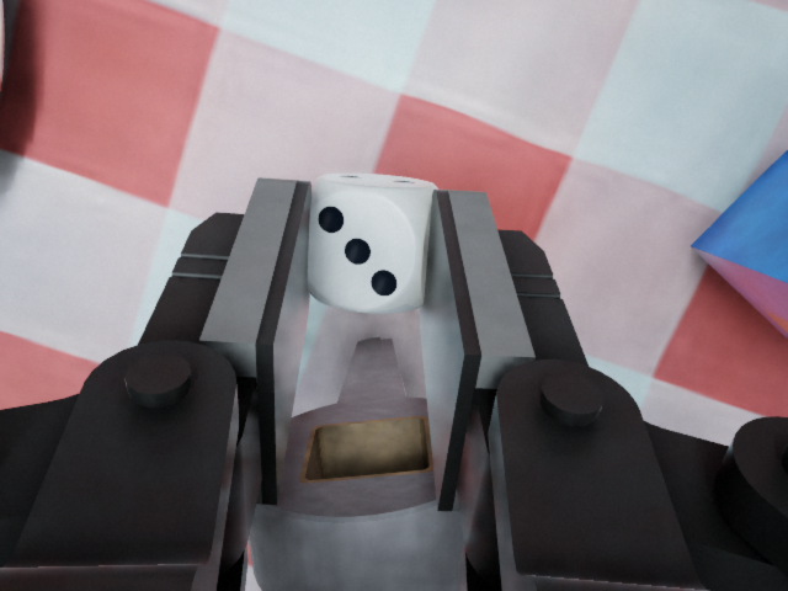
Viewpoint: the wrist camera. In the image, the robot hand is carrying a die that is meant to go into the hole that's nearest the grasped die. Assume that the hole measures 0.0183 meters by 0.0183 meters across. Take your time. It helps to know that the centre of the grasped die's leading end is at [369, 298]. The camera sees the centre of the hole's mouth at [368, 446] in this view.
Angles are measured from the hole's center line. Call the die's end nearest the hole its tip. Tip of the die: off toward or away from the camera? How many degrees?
Away, 2°

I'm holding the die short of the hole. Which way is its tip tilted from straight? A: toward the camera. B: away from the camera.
B

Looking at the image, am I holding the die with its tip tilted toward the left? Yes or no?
Yes

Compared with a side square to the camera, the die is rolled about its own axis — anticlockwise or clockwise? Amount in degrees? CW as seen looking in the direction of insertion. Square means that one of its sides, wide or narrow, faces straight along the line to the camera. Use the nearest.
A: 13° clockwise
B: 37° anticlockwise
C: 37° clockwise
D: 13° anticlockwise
A

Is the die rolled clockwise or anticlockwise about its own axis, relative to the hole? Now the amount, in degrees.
clockwise, 13°

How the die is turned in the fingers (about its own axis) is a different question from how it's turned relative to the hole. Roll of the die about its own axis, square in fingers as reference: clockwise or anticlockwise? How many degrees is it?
clockwise, 15°

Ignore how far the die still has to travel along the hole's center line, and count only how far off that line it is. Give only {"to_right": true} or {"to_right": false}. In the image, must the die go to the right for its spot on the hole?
{"to_right": false}

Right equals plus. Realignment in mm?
-2.6 mm
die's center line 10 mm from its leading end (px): [373, 232]
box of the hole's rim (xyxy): [304, 417, 430, 480]
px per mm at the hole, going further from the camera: 2.8
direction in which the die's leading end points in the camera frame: [-0.07, 0.96, 0.26]

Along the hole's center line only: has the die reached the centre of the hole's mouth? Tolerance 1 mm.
no
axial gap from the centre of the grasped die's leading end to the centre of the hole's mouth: 23.8 mm
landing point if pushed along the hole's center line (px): [385, 444]
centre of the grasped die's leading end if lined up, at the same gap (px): [351, 300]
